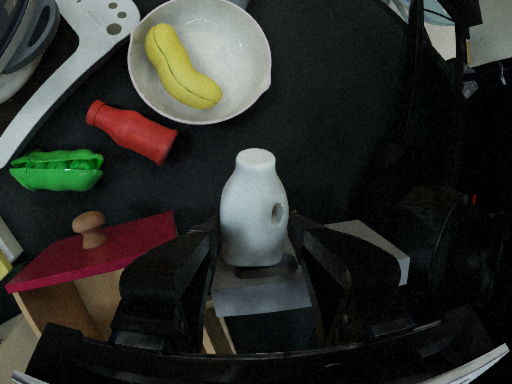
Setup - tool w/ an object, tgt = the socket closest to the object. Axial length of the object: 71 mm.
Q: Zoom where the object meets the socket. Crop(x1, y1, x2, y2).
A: crop(160, 120, 380, 340)
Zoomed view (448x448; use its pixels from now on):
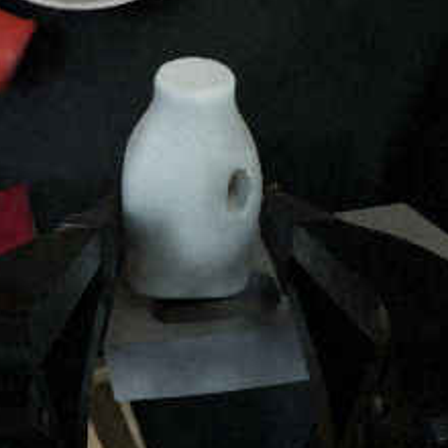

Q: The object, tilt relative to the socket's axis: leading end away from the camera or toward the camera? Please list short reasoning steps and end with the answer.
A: If it were straight, the object would be seen about 67° from end-on
It's seen about 41° from end-on
Its rear end leans 67 - 41 = 26° toward the camera, so its leading end points away from the camera
So: away

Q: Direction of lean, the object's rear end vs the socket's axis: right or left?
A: right
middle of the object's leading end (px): [188, 264]
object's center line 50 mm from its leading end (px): [192, 142]
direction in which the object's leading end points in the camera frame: [-0.03, 0.81, 0.59]
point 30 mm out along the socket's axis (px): [205, 213]
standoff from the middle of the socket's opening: 12.6 mm
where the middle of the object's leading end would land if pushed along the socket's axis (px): [192, 297]
